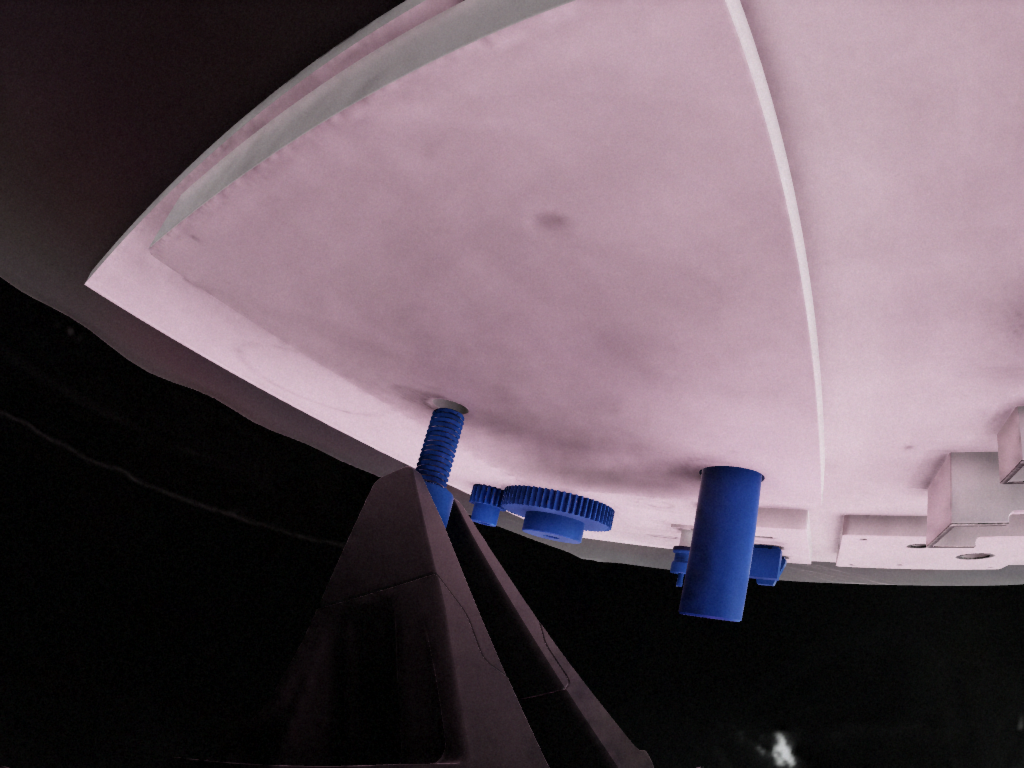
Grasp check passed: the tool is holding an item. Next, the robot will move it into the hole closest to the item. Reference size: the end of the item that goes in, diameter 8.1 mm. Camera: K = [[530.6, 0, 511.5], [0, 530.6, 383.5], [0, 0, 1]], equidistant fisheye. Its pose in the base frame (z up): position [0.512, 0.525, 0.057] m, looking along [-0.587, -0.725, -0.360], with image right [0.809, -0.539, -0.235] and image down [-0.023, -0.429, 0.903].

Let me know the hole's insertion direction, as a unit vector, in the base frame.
[0.00, 0.00, -1.00]

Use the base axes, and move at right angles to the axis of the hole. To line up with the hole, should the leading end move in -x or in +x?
+x

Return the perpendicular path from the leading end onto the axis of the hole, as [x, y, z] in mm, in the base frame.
[1.7, 2.1, 0.0]

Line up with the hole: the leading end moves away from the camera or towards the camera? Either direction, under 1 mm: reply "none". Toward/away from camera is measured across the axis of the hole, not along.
towards

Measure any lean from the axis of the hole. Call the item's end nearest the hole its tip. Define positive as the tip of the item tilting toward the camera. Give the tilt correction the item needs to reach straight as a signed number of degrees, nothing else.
11

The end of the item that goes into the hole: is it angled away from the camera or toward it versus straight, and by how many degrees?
Away from the camera, 11°

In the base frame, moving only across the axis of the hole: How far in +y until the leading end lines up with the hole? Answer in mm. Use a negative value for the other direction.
2.1

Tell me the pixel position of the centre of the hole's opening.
(450, 407)

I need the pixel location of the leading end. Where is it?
(448, 415)

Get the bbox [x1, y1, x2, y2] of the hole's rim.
[432, 399, 467, 414]

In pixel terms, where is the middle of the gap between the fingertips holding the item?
(424, 490)

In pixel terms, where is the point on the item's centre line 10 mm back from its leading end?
(438, 451)

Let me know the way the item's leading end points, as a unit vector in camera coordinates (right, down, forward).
[0.19, -0.83, 0.53]

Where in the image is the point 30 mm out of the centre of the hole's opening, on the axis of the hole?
(415, 526)

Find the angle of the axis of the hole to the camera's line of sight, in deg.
73°

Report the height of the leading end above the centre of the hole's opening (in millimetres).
1.5 mm

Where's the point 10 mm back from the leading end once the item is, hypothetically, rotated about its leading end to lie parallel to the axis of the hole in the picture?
(437, 454)

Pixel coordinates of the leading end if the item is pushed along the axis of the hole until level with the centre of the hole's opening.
(450, 410)

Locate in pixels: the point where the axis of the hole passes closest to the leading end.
(448, 412)

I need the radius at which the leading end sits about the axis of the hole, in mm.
2.6 mm
